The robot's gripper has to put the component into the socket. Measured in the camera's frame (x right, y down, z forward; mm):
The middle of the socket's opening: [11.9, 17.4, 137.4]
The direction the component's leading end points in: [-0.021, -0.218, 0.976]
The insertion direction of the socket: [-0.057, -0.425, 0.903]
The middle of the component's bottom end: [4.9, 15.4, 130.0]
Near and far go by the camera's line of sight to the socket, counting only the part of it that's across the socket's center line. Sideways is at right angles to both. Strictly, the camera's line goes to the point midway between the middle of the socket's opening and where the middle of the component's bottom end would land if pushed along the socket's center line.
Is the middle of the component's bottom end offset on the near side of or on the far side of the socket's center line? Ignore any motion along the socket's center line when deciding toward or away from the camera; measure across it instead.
Near side

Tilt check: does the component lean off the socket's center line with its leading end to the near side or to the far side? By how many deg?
13 deg to the far side

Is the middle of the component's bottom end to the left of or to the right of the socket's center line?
Left
